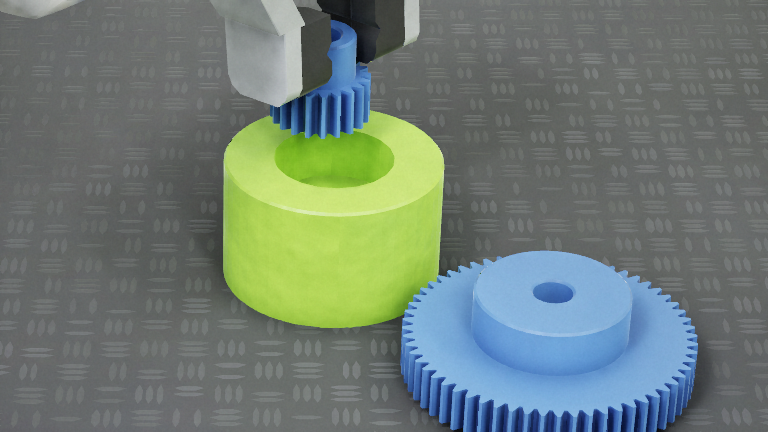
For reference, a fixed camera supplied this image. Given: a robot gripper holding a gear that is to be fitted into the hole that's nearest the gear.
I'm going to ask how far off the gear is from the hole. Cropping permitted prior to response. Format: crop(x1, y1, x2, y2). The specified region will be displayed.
crop(140, 60, 420, 340)
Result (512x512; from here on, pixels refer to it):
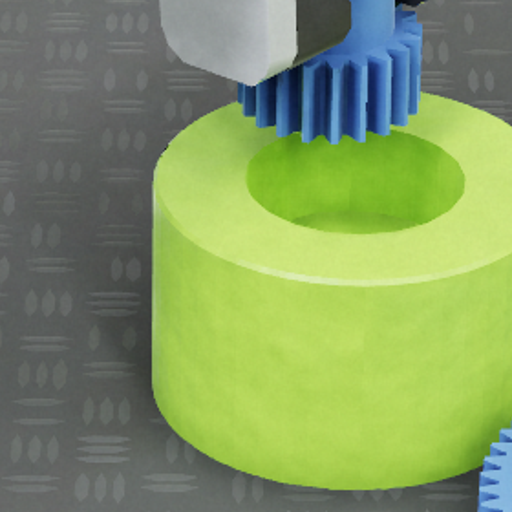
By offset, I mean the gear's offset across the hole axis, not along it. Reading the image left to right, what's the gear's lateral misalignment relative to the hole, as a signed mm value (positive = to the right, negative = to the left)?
-3.5 mm
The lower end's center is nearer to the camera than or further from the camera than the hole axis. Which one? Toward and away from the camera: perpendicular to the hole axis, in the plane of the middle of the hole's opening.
further
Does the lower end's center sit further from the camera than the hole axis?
yes
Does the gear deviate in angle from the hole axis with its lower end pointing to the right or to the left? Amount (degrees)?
0 degrees
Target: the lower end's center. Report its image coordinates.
(328,100)
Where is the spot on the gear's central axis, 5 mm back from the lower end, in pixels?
(329,64)
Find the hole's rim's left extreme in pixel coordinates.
(244,175)
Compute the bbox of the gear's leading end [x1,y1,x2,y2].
[238, 58, 419, 143]
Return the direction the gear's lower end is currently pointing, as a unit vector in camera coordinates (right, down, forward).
[-0.03, 0.86, 0.50]
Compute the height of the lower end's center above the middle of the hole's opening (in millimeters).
6.4 mm
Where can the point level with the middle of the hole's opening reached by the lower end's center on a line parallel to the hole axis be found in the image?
(327,146)
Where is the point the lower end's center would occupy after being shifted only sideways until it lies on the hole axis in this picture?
(356,132)
